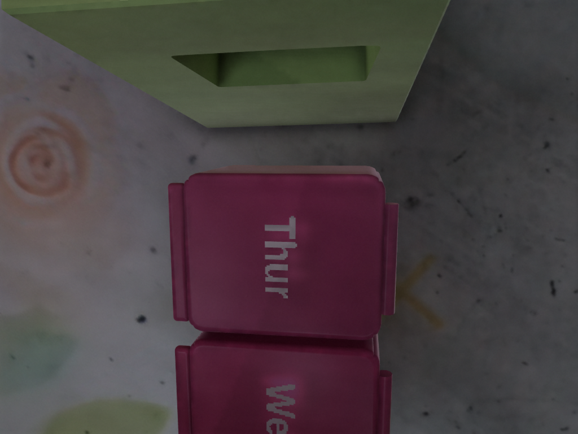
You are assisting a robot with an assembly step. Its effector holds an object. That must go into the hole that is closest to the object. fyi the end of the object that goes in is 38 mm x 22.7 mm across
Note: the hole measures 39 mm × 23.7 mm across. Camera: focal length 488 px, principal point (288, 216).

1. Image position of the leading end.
(290, 168)

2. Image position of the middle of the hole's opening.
(281, 69)

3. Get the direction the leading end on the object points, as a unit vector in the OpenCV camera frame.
[0.00, -0.99, -0.16]

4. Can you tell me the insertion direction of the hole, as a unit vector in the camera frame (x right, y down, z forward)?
[-0.01, -1.00, -0.01]

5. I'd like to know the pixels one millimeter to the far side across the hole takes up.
1.4

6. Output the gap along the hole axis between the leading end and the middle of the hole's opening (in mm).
21.5

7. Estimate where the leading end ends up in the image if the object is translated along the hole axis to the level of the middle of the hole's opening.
(289, 49)

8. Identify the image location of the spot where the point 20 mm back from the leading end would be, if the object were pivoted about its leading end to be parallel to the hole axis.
(291, 279)

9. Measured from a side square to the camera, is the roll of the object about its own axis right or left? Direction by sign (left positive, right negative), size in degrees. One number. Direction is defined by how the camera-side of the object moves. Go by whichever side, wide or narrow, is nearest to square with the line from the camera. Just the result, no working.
+8

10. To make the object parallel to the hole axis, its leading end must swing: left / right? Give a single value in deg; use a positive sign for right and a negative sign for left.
0

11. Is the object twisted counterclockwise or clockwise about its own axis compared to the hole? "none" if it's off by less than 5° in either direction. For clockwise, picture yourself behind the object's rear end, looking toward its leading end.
none

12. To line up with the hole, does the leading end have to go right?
No

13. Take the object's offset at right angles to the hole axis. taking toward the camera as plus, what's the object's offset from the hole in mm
+11.9 mm

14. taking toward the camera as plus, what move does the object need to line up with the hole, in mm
-11.9 mm

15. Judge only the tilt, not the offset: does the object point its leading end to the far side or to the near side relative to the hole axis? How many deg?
9° to the near side

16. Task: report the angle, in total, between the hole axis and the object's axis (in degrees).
9
